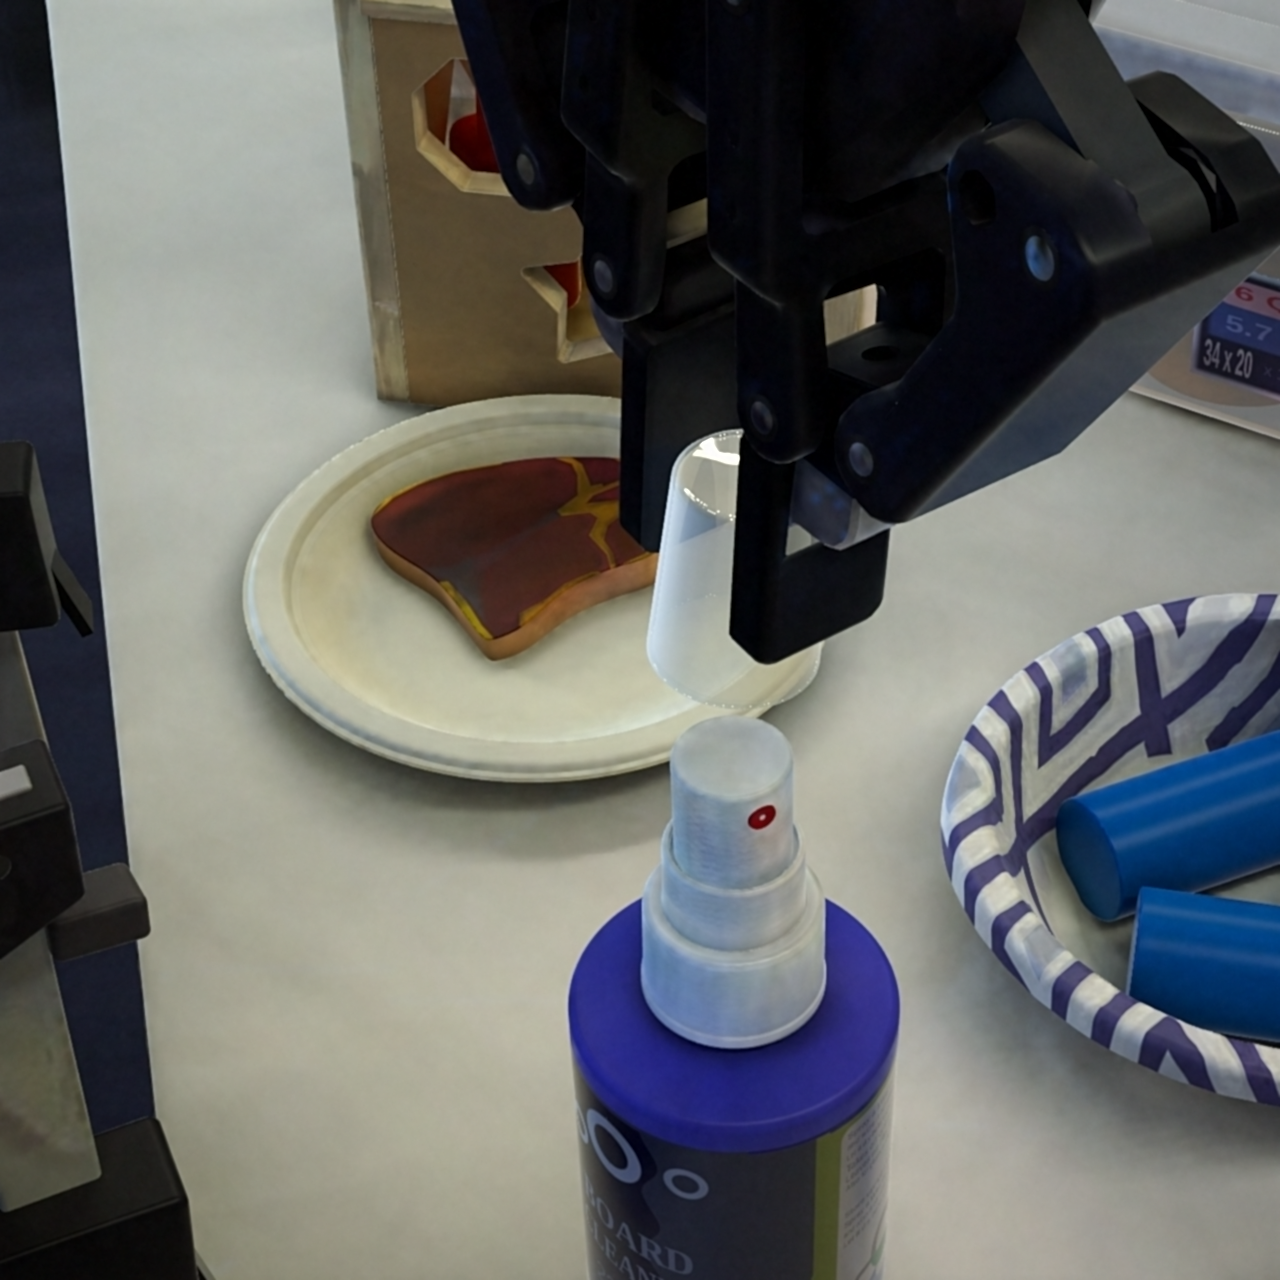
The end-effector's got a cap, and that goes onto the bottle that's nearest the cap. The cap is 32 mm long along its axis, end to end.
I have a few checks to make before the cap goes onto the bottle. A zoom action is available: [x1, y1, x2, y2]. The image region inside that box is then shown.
[640, 580, 960, 900]
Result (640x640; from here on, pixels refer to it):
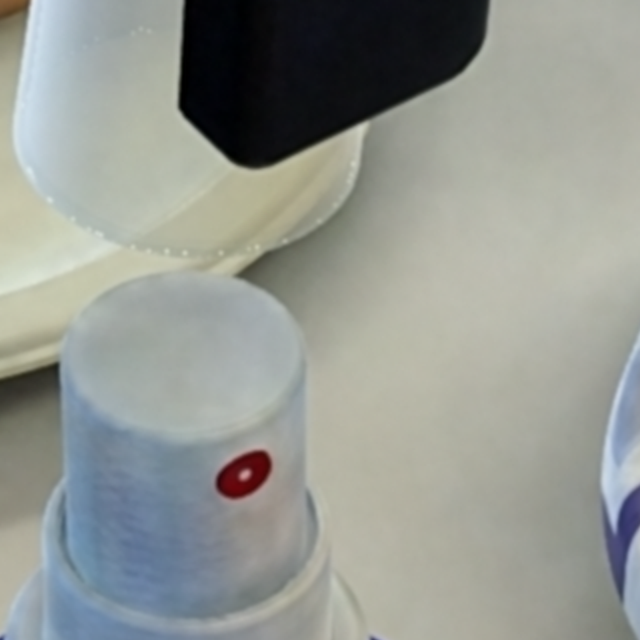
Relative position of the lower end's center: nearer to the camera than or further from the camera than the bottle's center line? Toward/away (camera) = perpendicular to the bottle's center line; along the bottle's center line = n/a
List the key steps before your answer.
Lower end at [186, 140], bottle at [183, 349]
Gap along the axis ≈ 8.6 mm
Pushed straight on, it lands at [186, 229]
Its miss has a component of 120.3 px further from the camera
Scale that way ≈ 9.79 px/mm
Offset = 120.3 / 9.79 = 12.3 mm
Answer: further
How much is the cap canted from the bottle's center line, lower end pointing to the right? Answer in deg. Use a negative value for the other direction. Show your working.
Lower end at [186, 140]
10 mm back along its center line: [198, 34]
If it were straight, that would be at [186, 33]
The difference has a component of 11.8 px to the right
At about 14.46 px/mm, that's 11.8 / 14.46 = 0.8 mm
Its upper end leans asin(0.8 / 10) = 5° that way, so its lower end points to the left
Answer: -5
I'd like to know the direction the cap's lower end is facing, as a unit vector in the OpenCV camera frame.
[-0.06, 0.74, 0.67]
